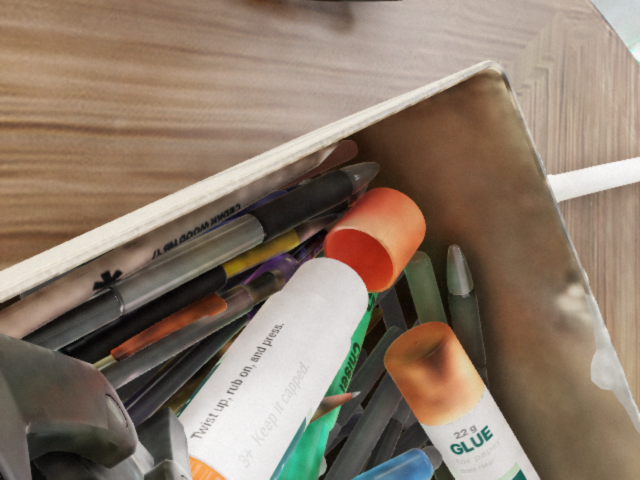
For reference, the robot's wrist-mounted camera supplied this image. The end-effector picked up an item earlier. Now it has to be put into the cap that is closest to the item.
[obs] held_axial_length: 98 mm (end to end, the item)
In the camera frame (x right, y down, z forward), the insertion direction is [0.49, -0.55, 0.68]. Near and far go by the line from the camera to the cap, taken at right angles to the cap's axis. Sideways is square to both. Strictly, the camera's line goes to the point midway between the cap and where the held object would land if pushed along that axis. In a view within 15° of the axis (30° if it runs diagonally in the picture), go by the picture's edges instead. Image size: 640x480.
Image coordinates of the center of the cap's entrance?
(359, 260)
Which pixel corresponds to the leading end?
(330, 292)
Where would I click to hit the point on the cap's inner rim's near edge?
(375, 239)
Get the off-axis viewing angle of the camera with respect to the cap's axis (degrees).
46°
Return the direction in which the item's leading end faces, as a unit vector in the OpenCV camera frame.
[0.37, -0.47, 0.80]
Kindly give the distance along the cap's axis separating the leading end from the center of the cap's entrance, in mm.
22 mm
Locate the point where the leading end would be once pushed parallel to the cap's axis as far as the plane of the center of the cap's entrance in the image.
(364, 249)
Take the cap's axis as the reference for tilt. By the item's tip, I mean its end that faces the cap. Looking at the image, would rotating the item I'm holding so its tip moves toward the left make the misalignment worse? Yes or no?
Yes
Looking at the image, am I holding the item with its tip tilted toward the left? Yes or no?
Yes
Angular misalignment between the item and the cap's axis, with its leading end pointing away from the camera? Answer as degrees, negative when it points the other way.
10
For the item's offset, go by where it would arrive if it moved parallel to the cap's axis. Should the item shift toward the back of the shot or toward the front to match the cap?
Toward the back
